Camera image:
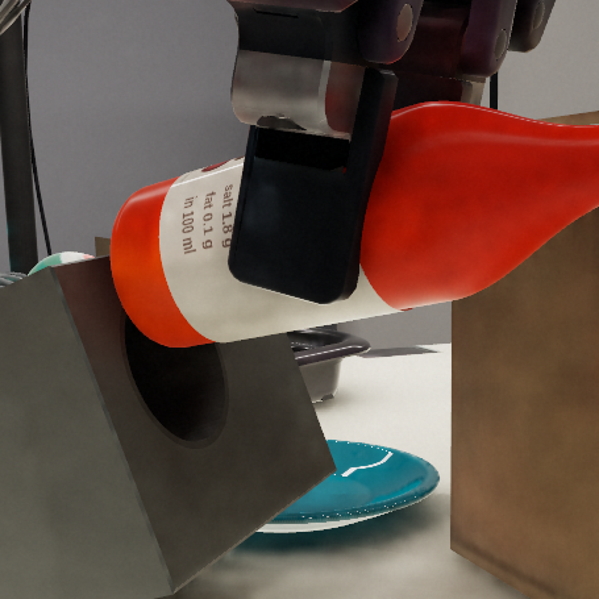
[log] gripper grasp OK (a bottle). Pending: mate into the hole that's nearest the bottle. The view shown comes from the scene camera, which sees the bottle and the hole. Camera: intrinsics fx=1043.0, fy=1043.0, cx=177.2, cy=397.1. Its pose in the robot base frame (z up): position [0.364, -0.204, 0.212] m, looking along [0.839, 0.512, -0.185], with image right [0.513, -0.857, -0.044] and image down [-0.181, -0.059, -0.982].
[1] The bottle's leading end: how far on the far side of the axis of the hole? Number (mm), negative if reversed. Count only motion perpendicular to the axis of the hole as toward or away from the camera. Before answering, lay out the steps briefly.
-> Leading end at (156, 270), hole at (177, 362)
Gap along the axis ≈ 5.7 mm
Pushed straight in, it lands at (135, 280)
Its miss has a component of 8.6 px to the near side
Scale that way ≈ 2.56 px/mm
Offset = 8.6 / 2.56 = 3.4 mm
Answer: -3.4
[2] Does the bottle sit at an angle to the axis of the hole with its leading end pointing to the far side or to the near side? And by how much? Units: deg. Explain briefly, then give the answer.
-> If it were straight, the bottle would be seen about 58° from end-on
It's seen about 53° from end-on
Its back end leans 58 - 53 = 5° to the near side, so its leading end points to the far side
Answer: Far side, 5°
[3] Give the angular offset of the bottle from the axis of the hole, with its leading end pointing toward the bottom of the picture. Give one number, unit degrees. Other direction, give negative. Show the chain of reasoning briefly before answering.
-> Leading end at (156, 270)
50 mm back along its center line: (375, 218)
If it were straight, that would be at (373, 175)
The difference has a component of 40.6 px toward the bottom of the picture
At about 5.64 px/mm, that's 40.6 / 5.64 = 7.2 mm
Its back end leans asin(7.2 / 50) = 8° that way, so its leading end points toward the top of the picture
Answer: -8
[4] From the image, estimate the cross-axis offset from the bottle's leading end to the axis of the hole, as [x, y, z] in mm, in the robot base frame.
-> [5.0, -6.4, -17.9]
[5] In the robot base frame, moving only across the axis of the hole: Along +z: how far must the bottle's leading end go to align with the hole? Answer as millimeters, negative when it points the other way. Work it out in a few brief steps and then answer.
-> Move toward the bottom of the picture ≈ 19.4 mm, along [0.09, -0.34, -0.94]
Move to the far side ≈ 3.4 mm, along [1.00, 0.03, 0.08]
z: 19.4 × -0.94 + 3.4 × 0.08 = -18.0 mm
Answer: -18.0
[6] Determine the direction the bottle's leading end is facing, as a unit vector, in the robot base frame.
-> [0.08, 0.98, -0.19]
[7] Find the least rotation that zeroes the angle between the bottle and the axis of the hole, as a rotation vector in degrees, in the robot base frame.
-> [-9, 2, 5]
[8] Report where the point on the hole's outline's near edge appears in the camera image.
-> (135, 383)
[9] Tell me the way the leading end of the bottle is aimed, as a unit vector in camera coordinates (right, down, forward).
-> [-0.79, 0.11, 0.61]
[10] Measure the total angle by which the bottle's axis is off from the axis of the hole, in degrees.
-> 10°
